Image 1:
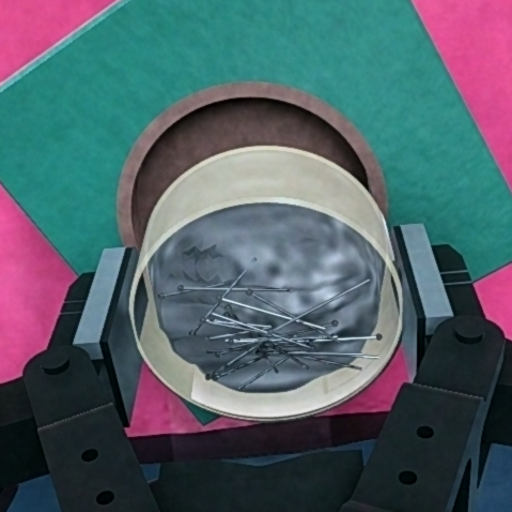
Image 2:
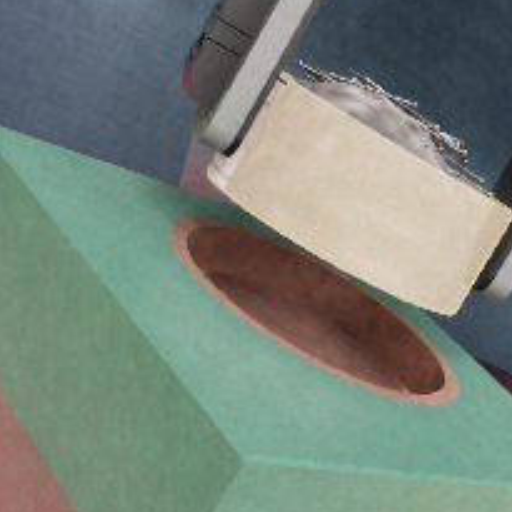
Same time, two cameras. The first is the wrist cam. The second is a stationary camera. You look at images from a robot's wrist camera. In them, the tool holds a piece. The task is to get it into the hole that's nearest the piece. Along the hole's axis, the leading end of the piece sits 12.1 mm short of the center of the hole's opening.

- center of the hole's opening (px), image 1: [252, 218]
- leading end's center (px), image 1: [266, 258]
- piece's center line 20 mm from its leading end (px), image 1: [266, 307]
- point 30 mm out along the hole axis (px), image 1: [250, 271]
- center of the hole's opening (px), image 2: [321, 307]
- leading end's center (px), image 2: [334, 243]
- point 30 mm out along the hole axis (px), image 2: [396, 186]
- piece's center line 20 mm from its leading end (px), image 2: [382, 160]
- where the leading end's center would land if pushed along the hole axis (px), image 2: [304, 291]
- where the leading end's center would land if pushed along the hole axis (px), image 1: [267, 238]

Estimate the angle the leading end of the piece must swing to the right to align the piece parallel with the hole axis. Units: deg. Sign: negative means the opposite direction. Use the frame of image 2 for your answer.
-1.5

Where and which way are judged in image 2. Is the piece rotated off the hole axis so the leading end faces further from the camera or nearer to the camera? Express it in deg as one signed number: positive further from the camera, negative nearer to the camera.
-6.2

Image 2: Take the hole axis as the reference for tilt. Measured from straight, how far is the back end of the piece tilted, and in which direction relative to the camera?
6.2°, away from the camera

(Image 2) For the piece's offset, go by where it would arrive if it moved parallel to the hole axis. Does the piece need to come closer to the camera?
Yes.

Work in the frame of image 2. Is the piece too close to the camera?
No.

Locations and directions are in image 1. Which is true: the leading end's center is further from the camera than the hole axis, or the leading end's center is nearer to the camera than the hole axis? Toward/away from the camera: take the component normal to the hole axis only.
further

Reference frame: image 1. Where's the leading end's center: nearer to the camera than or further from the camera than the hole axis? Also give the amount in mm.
5 mm further
